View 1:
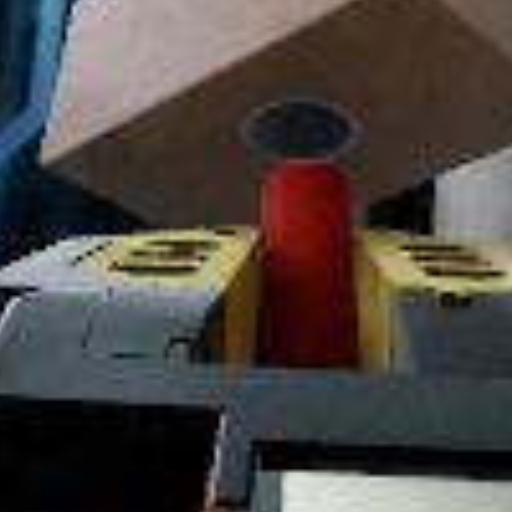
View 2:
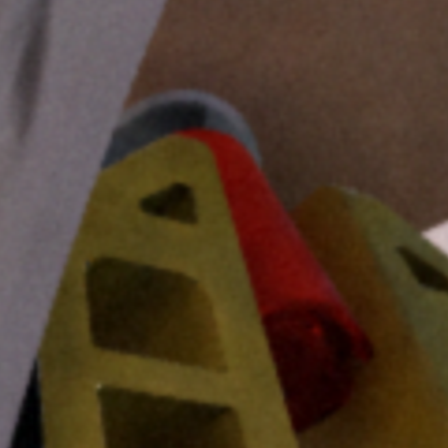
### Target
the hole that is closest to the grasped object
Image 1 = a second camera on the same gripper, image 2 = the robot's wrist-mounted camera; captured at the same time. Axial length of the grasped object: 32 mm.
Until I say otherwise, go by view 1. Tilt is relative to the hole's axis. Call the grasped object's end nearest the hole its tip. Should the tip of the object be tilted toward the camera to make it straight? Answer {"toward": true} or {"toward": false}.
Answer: {"toward": true}
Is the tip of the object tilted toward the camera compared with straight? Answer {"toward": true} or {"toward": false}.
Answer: {"toward": false}
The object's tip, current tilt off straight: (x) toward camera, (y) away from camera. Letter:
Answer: y
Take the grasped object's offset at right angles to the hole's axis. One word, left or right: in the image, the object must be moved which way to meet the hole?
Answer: left
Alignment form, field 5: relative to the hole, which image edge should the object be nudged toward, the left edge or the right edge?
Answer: Left edge
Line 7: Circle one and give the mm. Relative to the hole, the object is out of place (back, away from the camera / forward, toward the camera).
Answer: Back, away from the camera, 1.6 mm
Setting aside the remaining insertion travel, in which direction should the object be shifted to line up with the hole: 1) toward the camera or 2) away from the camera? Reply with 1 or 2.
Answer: 1
